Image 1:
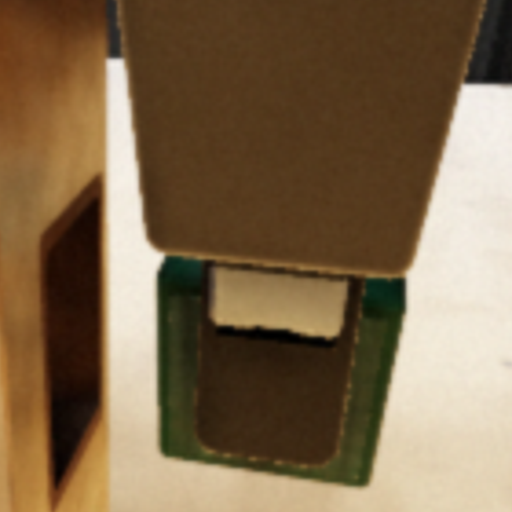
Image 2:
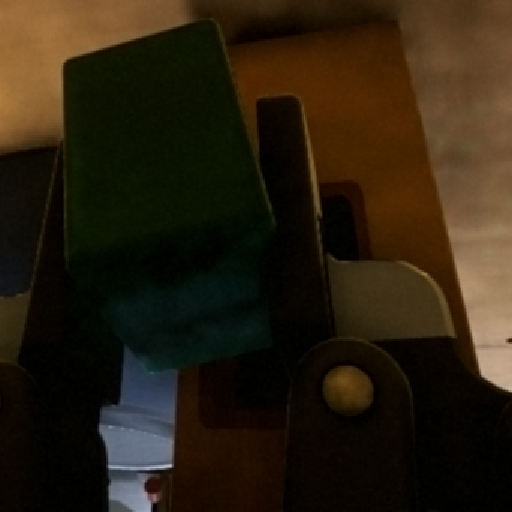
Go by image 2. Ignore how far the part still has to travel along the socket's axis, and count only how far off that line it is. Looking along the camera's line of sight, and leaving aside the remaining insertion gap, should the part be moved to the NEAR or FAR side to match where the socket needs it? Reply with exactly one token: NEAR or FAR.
NEAR
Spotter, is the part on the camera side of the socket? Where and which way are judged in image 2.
No
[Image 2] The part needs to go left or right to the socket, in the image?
Right
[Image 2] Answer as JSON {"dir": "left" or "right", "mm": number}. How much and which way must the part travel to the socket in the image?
{"dir": "right", "mm": 11}
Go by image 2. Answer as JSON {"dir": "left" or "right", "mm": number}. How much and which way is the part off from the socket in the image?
{"dir": "left", "mm": 11}
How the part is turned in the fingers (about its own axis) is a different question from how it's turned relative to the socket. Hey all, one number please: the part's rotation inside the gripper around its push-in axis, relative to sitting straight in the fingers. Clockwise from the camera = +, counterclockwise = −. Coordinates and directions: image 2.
-9.8°
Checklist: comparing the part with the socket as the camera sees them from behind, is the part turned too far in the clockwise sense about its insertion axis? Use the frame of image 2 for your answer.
No
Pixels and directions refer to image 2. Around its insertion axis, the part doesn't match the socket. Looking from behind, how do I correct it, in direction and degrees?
Clockwise by 11.7°
